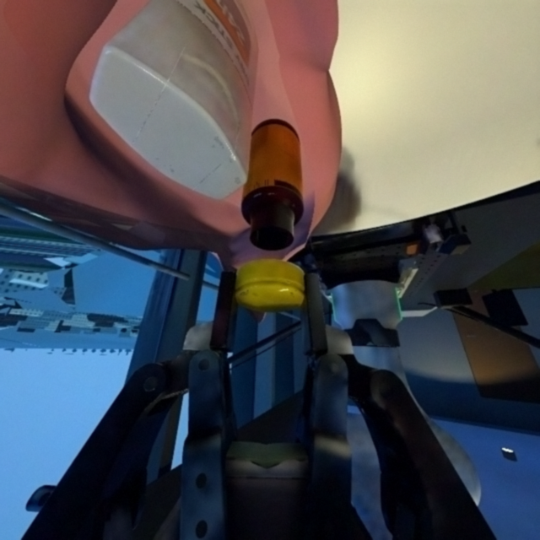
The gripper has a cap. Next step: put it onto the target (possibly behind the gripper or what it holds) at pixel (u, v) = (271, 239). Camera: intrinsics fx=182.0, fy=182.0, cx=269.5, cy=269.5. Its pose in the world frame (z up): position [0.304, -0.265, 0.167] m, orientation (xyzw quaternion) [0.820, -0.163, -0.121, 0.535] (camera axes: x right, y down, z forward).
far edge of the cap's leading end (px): (270, 291)
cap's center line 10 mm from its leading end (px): (269, 293)
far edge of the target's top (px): (271, 250)
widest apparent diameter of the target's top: 44 px
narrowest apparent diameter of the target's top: 24 px
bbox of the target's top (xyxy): [249, 226, 293, 250]
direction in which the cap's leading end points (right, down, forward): [0.03, -0.86, 0.51]
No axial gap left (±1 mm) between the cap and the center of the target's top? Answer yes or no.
no
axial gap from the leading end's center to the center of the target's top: 34 mm
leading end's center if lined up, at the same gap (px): (270, 284)
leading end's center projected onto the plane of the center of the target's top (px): (271, 230)
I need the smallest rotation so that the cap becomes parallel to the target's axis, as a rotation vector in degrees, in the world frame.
[7, -2, 0]
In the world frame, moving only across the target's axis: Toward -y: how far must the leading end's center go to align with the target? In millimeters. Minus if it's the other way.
+11
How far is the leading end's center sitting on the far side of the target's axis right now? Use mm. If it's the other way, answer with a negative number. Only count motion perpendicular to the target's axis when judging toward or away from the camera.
-12
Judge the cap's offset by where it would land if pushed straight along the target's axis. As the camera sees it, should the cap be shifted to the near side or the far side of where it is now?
the far side
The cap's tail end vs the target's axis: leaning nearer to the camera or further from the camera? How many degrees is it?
7 degrees nearer
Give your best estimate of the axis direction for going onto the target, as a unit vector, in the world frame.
[0.00, 0.00, -1.00]
